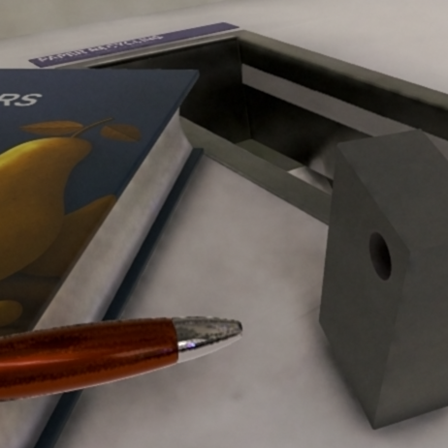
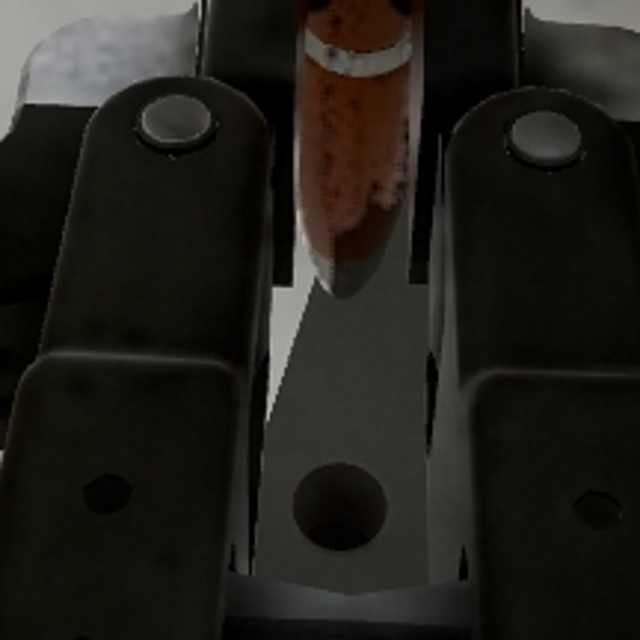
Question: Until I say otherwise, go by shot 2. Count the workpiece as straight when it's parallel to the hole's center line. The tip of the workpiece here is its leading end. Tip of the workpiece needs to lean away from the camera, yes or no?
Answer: No
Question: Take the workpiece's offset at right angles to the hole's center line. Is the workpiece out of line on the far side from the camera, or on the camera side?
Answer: On the far side from the camera, 9.6 mm.
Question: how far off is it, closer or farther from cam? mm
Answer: farther, 9.6 mm
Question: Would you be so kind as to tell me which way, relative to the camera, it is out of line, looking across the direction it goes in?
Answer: Away from the camera
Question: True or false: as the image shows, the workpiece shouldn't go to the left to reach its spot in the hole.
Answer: True
